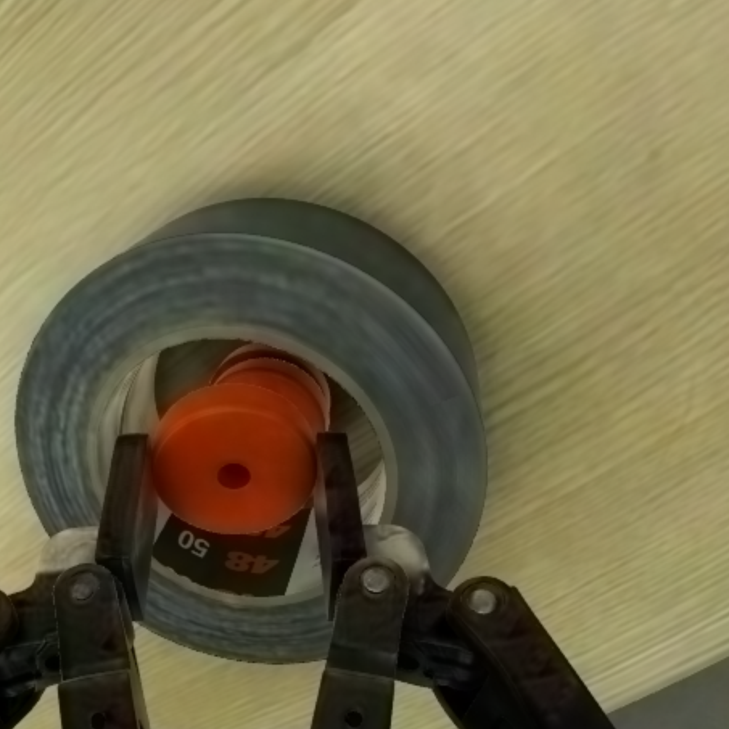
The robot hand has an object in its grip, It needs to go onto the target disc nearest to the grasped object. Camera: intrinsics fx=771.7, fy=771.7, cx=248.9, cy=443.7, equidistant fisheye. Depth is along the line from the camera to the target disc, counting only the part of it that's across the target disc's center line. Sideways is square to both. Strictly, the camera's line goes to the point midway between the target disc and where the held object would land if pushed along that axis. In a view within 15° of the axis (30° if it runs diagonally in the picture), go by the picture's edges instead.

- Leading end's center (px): [234, 448]
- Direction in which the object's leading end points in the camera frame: [-0.01, -0.60, 0.80]
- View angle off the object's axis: 37.5°
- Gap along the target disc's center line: 40 mm
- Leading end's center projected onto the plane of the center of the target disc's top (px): [269, 382]
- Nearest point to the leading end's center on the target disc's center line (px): [225, 500]
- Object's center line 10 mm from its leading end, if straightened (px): [223, 468]
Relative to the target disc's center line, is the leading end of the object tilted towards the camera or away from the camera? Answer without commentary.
Towards
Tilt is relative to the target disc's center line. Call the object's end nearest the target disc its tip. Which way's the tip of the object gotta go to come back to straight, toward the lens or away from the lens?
Away
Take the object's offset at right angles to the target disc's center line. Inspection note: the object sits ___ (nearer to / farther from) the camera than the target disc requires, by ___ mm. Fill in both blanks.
Nearer to, 14 mm
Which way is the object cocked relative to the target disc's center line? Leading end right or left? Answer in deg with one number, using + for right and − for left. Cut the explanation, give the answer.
-16.3
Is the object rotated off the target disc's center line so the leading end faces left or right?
Left
